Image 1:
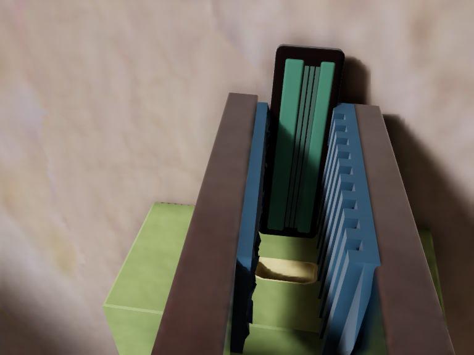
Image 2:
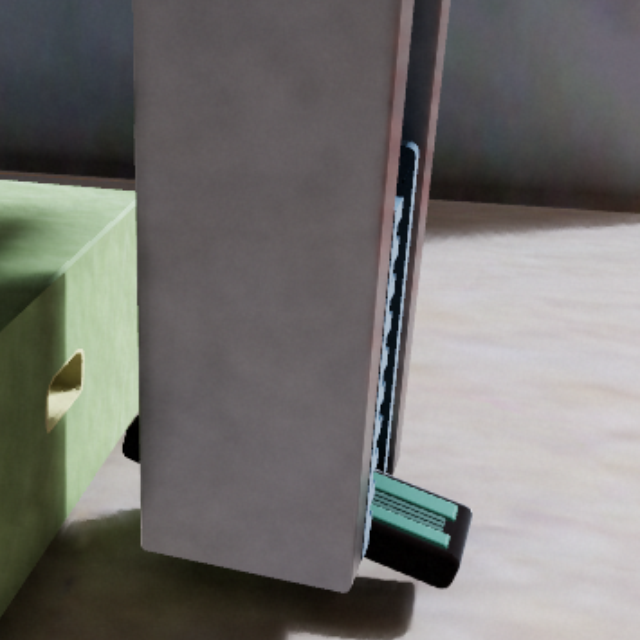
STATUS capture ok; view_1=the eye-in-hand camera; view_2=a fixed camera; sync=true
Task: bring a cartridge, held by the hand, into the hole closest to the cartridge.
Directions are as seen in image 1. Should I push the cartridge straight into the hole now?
Not yet. Tilt the cartridge's rear end 5° left and 14° closer to the camera, pivoting on its leading end. Turn it 6° clockwise, as seen from its rear end. Move the cartridge 3 mm closer to the camera. Then slide it straight in.
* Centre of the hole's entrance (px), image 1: (283, 270)
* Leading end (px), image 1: (286, 232)
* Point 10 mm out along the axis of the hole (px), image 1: (284, 239)
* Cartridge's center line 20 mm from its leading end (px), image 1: (297, 148)
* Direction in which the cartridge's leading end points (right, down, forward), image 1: [-0.07, 0.90, 0.43]
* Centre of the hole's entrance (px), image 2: (65, 387)
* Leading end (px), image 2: (139, 417)
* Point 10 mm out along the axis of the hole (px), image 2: (145, 398)
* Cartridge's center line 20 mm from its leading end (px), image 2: (295, 481)
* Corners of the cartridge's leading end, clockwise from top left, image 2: (161, 379), (152, 409), (116, 458), (124, 427)
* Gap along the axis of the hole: 9 mm
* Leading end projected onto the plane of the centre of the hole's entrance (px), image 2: (65, 407)
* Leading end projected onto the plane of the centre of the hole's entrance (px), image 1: (285, 261)

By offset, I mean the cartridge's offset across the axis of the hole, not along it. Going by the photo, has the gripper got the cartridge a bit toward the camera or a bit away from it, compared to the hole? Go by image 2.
A bit away from the camera, 1 mm.
